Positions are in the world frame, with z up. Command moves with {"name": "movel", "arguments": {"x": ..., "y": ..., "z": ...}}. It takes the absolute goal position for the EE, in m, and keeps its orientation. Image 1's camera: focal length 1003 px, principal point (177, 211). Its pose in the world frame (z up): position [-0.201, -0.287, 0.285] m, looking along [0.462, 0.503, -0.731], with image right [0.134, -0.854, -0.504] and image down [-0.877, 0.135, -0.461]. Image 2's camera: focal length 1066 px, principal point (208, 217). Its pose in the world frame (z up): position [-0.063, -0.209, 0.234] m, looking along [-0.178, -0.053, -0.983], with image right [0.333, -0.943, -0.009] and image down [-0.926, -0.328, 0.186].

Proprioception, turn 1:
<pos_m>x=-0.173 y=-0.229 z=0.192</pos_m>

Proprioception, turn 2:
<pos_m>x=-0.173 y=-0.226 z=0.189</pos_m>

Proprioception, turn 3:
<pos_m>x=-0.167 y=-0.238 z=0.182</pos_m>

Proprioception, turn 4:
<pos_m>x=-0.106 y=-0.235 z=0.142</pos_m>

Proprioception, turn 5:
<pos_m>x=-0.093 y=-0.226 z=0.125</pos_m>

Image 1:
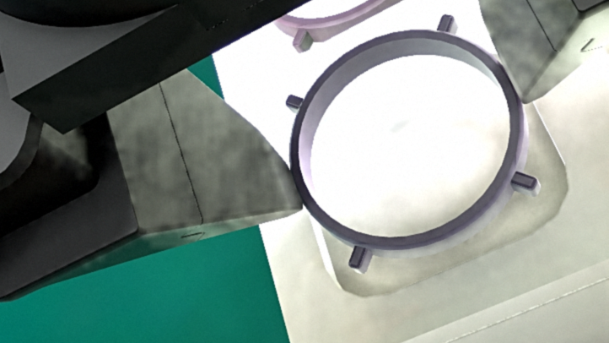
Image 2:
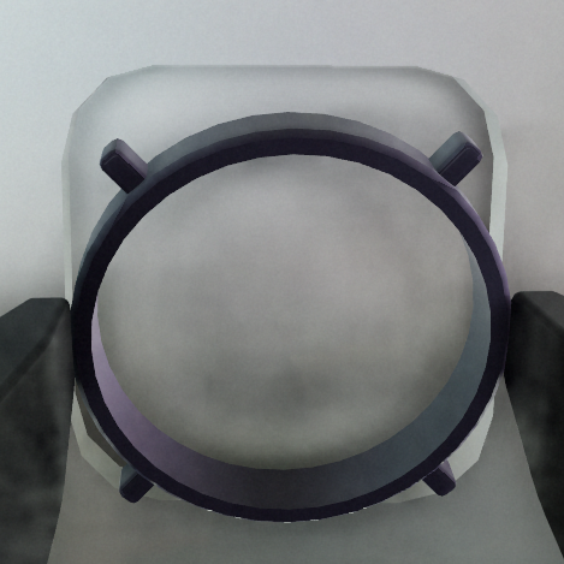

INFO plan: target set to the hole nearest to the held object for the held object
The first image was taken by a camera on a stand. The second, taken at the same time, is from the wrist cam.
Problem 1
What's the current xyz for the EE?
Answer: x=-0.093 y=-0.226 z=0.125
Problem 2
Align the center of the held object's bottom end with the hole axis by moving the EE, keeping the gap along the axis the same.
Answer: {"name": "movel", "arguments": {"x": -0.092, "y": -0.226, "z": 0.125}}
